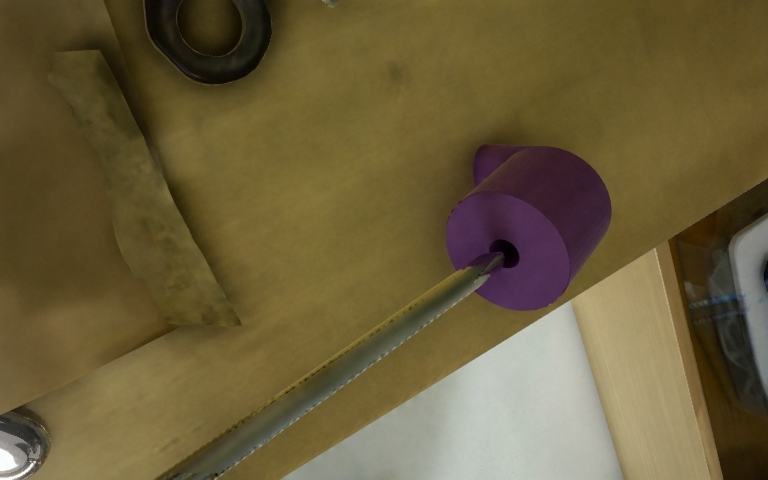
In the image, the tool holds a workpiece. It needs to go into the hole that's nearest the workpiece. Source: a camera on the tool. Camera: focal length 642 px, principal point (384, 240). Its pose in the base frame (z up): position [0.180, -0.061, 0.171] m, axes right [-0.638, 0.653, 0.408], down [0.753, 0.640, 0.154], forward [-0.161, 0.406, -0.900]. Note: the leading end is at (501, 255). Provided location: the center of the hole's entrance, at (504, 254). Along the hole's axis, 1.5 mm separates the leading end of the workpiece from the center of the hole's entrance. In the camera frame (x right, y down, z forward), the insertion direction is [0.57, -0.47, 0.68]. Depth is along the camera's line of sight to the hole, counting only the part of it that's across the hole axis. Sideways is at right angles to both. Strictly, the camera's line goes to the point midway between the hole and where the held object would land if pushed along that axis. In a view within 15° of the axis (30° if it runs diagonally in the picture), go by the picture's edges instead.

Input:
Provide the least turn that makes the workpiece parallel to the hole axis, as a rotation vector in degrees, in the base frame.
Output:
[-5, -7, 4]
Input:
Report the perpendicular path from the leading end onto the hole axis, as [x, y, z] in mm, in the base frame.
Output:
[0.2, 0.3, -0.1]
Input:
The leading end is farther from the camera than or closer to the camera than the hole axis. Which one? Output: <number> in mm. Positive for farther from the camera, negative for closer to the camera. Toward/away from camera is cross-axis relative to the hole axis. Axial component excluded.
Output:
-0.4
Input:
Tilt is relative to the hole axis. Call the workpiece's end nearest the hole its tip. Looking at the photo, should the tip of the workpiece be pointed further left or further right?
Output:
It should be pointed further left.
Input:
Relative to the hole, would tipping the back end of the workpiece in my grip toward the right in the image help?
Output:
Yes
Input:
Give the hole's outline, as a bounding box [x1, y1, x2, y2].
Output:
[489, 239, 519, 268]
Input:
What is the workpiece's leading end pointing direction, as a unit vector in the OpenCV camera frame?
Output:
[0.70, -0.40, 0.59]
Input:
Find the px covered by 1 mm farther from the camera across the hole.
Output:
3.1
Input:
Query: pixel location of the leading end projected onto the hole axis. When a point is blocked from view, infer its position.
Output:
(501, 256)
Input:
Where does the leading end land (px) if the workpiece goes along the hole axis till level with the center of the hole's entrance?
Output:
(504, 252)
